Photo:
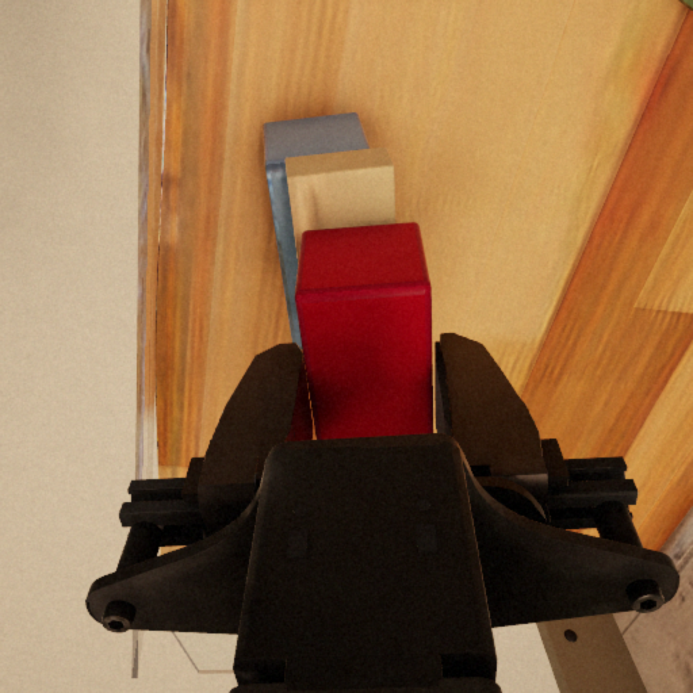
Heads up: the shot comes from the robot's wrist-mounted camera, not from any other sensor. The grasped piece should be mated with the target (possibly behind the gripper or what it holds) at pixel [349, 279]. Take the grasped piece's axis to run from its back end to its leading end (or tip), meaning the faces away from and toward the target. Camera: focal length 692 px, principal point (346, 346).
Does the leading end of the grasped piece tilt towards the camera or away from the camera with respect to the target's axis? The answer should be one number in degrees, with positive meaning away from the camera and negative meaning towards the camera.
2

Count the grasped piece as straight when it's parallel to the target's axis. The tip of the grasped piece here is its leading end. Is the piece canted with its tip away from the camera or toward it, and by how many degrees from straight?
Tip away from the camera, 2°

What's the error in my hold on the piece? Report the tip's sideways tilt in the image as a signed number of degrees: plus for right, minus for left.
5°

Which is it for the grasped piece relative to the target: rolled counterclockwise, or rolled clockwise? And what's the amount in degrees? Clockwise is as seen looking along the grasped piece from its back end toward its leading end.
Counterclockwise, 1°

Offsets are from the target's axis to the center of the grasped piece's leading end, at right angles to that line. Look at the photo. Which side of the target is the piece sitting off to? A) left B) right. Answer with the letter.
B

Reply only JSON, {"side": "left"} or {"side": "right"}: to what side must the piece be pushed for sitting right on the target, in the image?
{"side": "left"}

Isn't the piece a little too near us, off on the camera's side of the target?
No

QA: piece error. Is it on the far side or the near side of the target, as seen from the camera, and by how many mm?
Far side, 14 mm

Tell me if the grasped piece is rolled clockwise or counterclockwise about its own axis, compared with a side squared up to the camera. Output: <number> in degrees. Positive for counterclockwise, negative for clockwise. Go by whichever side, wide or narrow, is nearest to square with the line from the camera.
2

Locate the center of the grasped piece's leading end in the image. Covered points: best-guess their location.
(368, 324)

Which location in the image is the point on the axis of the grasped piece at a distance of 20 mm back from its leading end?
(370, 370)

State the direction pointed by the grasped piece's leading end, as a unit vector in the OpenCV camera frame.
[0.00, -0.59, 0.81]

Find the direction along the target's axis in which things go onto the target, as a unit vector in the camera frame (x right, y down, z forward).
[-0.10, -0.60, 0.80]

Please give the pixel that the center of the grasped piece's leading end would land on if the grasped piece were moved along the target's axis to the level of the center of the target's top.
(367, 320)

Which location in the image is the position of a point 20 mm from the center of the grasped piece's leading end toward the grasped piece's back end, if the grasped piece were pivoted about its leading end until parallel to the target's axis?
(378, 371)

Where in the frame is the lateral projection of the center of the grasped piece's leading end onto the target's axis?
(350, 283)
